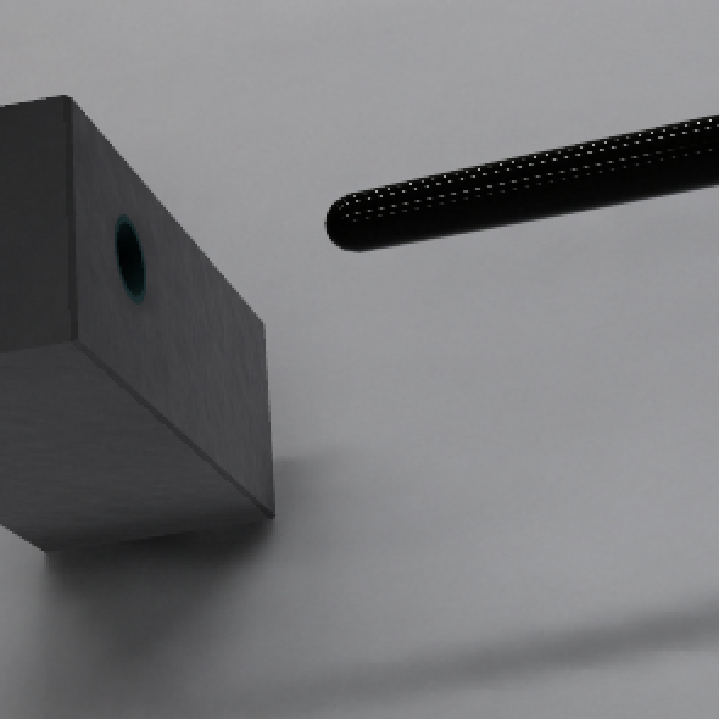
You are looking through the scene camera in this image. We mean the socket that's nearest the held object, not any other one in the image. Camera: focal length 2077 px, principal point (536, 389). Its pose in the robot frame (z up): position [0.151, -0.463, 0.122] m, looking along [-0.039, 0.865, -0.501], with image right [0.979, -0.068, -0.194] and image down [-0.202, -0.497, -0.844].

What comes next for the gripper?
Swing the held object's tail end 2° down in the image and 7° closer to the camera, pivoting on its leading end. Then push it straight in.
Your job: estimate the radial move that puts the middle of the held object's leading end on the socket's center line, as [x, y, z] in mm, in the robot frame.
[0.0, -0.3, 0.3]
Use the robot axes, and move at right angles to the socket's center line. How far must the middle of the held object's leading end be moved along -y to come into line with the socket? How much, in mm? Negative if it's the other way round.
0.3
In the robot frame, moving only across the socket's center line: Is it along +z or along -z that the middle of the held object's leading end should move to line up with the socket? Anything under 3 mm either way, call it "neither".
neither
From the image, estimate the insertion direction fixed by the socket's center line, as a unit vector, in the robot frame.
[-0.99, 0.10, 0.00]
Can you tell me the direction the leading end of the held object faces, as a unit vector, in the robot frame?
[-1.00, -0.02, 0.01]
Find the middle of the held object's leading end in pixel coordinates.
(326, 229)
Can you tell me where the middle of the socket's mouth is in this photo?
(130, 259)
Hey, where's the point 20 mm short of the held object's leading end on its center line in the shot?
(538, 186)
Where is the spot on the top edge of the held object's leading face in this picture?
(320, 203)
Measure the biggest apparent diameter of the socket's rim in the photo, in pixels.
75
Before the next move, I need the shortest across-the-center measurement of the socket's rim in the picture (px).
23
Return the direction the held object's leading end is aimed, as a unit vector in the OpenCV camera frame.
[-0.98, 0.20, 0.02]
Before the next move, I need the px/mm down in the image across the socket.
10.7
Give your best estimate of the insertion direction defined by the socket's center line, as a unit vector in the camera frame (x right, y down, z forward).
[-0.98, 0.15, 0.13]
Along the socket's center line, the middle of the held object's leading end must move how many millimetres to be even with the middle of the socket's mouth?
18.8 mm
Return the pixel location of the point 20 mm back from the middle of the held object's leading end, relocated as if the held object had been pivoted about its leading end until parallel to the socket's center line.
(538, 194)
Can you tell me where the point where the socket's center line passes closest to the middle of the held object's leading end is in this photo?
(325, 227)
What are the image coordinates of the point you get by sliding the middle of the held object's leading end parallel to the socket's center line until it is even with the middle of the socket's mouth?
(132, 261)
